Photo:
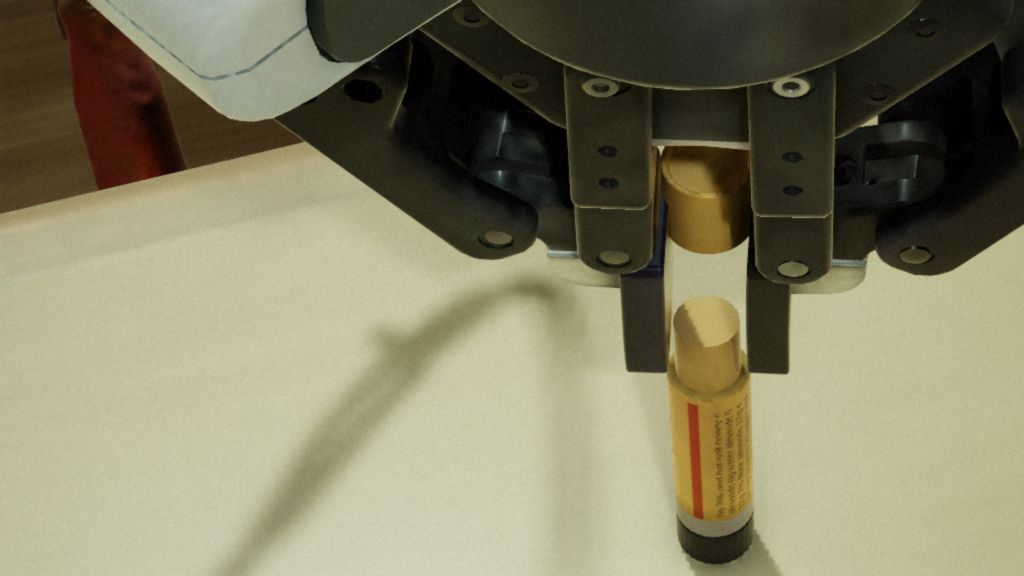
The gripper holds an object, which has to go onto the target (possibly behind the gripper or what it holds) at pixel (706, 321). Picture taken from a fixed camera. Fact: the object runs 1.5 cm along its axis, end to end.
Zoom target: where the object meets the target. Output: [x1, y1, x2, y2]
[560, 20, 880, 340]
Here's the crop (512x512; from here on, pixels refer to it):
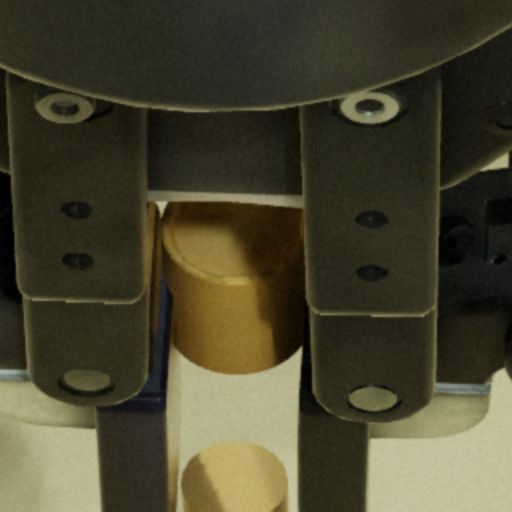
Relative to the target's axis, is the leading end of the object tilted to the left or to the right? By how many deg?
left, 1°
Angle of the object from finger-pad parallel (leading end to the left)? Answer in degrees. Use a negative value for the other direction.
0
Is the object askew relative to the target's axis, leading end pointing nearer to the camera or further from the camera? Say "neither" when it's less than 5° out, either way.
neither
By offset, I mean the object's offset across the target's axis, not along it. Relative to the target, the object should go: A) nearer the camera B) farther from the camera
B
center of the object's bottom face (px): (238, 317)
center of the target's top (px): (234, 481)
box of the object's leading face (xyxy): [163, 260, 312, 376]
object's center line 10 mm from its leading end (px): (237, 256)
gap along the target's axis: 0.0287 m
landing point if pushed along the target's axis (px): (245, 494)
